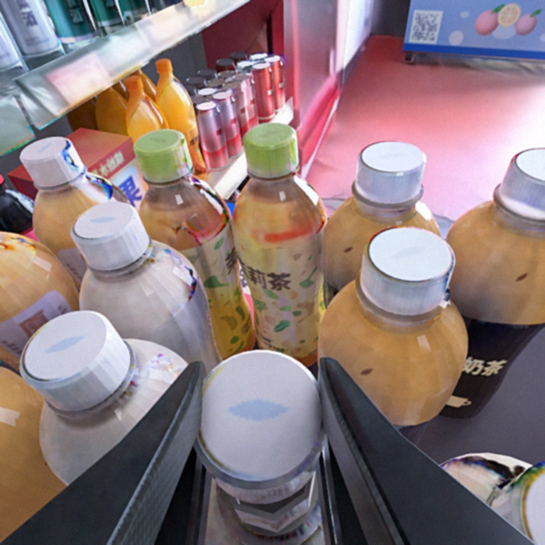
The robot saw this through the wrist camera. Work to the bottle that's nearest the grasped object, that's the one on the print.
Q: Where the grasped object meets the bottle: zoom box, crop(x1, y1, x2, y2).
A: crop(120, 275, 390, 545)
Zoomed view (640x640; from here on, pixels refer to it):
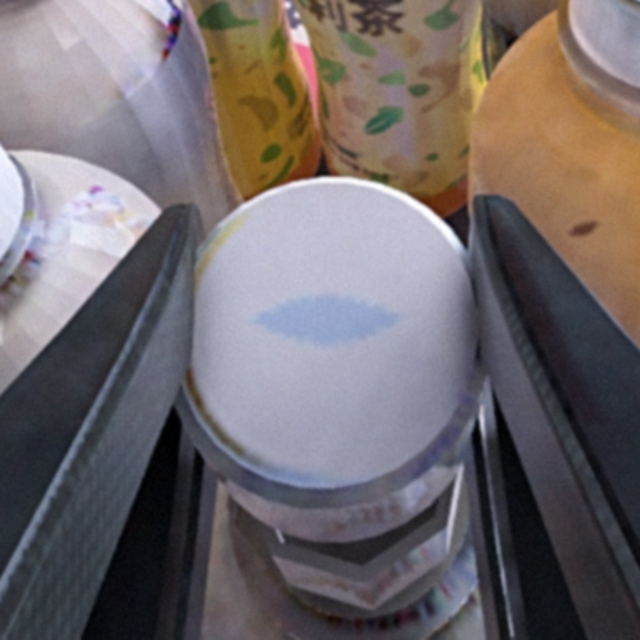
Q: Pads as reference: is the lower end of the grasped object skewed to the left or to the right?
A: right
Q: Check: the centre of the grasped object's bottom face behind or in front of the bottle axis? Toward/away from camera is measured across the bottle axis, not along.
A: behind
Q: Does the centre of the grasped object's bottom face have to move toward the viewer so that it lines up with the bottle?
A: yes
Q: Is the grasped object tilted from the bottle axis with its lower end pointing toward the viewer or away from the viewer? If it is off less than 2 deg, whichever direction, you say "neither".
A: away
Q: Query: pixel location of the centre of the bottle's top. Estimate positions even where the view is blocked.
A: [351, 445]
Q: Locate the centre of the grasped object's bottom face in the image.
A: [337, 378]
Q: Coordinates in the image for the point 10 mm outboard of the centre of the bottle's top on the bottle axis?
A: [344, 412]
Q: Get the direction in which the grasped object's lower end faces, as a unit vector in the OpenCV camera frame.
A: [0.04, 0.63, 0.78]
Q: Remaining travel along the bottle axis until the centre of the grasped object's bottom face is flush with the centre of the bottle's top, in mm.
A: 5.9 mm
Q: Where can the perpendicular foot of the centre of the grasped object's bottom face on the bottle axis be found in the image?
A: [347, 426]
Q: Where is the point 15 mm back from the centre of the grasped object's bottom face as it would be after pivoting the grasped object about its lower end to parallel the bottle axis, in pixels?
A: [325, 319]
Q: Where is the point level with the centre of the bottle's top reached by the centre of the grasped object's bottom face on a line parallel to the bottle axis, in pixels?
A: [342, 398]
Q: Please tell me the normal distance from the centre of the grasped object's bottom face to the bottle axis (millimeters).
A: 5.1 mm
